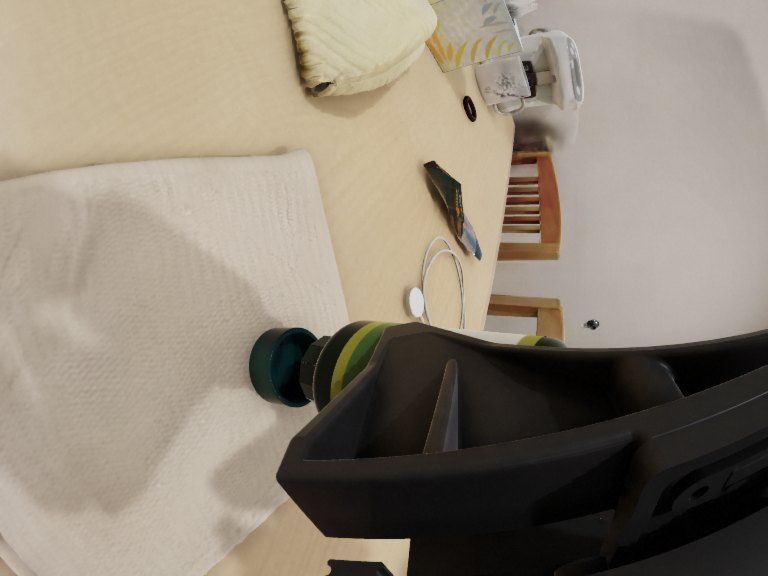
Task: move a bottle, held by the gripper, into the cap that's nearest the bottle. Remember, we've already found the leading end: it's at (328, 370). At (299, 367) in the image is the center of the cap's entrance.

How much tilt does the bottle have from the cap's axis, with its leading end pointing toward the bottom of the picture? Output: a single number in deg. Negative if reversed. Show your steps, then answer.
Leading end at (328, 370)
10 mm back along its center line: (343, 374)
If it were straight, that would be at (345, 372)
The difference has a component of 2.8 px toward the bottom of the picture
At about 2.26 px/mm, that's 2.8 / 2.26 = 1.2 mm
Its rear end leans asin(1.2 / 10) = 7° that way, so its leading end points toward the top of the picture
Answer: -7
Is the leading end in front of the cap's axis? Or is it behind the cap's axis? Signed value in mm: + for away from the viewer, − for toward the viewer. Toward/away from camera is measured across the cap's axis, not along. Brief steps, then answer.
Leading end at (328, 370), cap at (299, 367)
Gap along the axis ≈ 16.2 mm
Pushed straight in, it lands at (302, 368)
Its miss has a component of 3.2 px away from the viewer
Scale that way ≈ 1.45 px/mm
Offset = 3.2 / 1.45 = 2.2 mm
Answer: 2.2
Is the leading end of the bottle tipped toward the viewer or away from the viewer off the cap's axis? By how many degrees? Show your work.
If it were straight, the bottle would be seen about 50° from end-on
It's seen about 43° from end-on
Its rear end leans 50 - 43 = 7° toward the viewer, so its leading end points away from the viewer
Answer: 7 degrees away
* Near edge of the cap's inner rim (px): (272, 365)
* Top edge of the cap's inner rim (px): (302, 331)
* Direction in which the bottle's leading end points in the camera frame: [-0.76, -0.02, 0.65]
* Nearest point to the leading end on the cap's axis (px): (325, 370)
